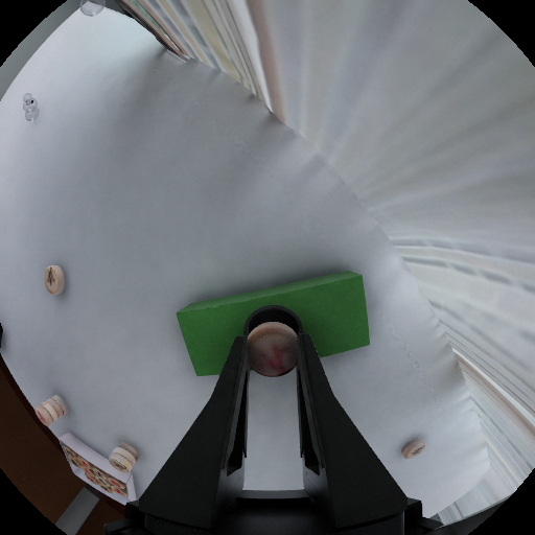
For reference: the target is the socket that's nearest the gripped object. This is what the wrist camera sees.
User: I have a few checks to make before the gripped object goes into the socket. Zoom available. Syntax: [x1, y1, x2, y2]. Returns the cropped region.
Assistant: [240, 300, 350, 410]
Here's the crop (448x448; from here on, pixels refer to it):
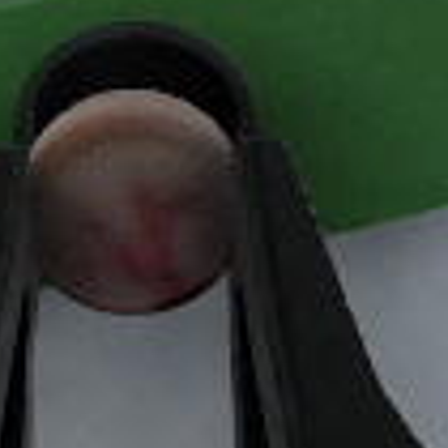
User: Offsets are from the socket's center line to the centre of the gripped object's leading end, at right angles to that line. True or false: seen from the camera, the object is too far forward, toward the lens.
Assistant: False
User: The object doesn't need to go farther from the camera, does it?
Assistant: No, it doesn't.
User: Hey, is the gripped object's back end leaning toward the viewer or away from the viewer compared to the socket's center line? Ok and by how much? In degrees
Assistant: 4 degrees toward
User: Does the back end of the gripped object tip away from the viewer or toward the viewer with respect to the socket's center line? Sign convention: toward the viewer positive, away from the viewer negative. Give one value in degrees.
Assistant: +4
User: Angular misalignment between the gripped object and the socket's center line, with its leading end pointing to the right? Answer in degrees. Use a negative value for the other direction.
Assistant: -1
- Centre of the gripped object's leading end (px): [133, 188]
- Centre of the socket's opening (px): [135, 138]
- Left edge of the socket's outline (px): [27, 132]
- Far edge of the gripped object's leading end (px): [128, 283]
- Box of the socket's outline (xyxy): [27, 36, 242, 232]
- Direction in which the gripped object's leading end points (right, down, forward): [0.03, -0.03, 1.00]
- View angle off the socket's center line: 22 degrees
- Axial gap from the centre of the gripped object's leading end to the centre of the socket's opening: 11.9 mm
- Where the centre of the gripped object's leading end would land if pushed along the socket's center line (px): [134, 151]
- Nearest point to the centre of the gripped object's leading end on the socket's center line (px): [133, 174]
